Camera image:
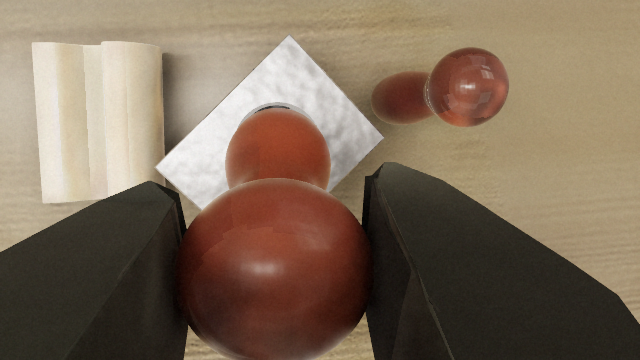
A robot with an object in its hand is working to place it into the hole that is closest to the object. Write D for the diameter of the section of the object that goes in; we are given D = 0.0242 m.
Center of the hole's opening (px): (278,146)
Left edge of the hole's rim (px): (233,147)
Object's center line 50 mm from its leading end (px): (276,286)
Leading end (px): (278,152)

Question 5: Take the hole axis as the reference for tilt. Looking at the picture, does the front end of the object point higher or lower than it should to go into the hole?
higher
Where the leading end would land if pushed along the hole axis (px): (277,146)
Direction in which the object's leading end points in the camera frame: [-0.08, -0.43, 0.90]

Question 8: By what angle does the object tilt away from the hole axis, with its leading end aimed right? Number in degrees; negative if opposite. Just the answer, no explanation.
+2
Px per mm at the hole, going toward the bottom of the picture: 3.2
